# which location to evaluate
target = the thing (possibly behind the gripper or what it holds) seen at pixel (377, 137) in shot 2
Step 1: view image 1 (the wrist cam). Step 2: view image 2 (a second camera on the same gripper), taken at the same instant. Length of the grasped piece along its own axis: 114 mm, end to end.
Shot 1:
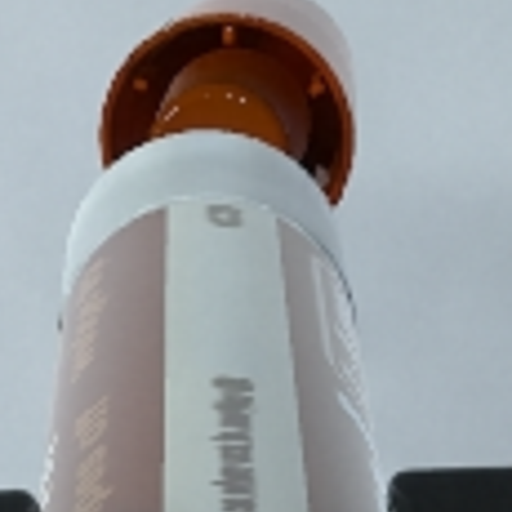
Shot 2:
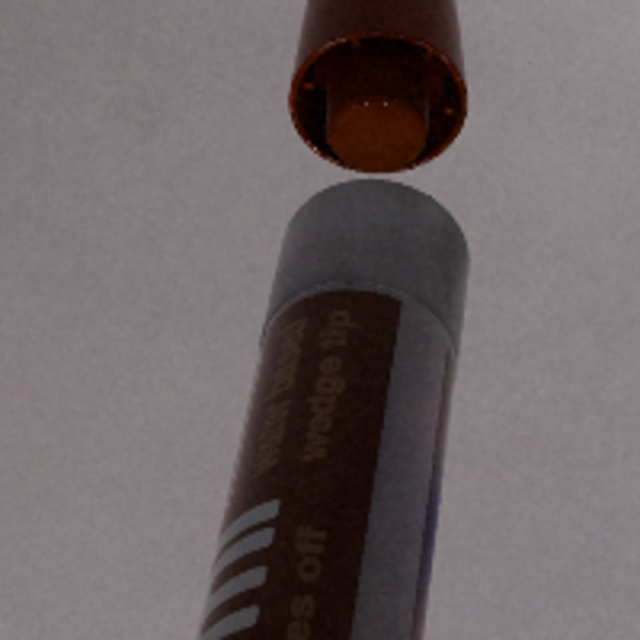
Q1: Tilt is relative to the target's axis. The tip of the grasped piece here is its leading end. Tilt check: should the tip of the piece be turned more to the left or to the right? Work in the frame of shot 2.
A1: left

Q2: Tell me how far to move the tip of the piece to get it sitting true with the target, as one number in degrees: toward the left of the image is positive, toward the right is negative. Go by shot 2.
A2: 5°

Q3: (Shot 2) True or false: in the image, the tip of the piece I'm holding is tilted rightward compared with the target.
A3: True

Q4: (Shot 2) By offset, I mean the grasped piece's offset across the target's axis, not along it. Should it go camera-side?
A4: No.

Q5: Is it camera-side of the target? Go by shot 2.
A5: Yes.

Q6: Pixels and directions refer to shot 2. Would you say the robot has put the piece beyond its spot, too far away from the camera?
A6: No

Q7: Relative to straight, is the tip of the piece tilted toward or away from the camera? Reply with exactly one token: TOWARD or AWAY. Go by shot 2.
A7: AWAY
